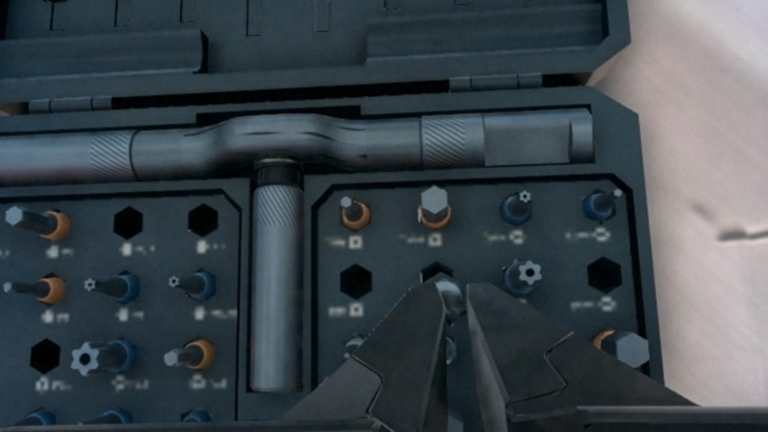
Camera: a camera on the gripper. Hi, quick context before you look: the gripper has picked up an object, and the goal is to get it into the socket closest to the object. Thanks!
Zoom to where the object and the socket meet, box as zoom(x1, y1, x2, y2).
zoom(370, 230, 490, 350)
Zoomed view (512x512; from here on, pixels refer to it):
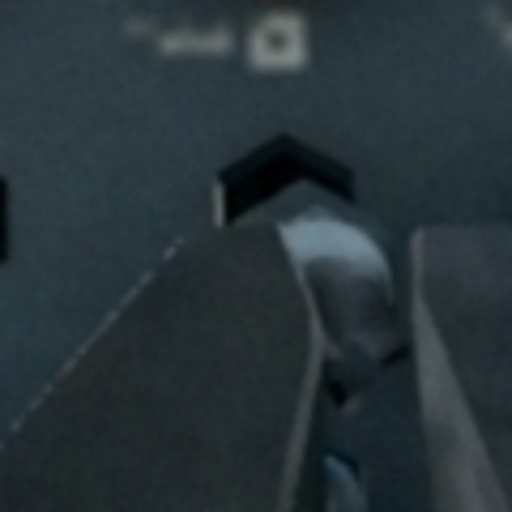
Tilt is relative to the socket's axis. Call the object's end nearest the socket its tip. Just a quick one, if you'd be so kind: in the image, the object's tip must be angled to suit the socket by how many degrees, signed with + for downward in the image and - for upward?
+12.0°
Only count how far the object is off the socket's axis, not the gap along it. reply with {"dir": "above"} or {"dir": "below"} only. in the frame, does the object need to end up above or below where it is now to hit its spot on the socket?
{"dir": "above"}
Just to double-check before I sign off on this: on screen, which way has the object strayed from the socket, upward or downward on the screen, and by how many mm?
Downward, 3 mm
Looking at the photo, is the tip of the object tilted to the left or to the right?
To the left.
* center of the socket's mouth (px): (286, 210)
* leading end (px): (304, 256)
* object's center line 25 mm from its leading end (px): (352, 364)
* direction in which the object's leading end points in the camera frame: [0.02, -0.04, 1.00]
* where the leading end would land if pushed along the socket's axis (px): (303, 270)
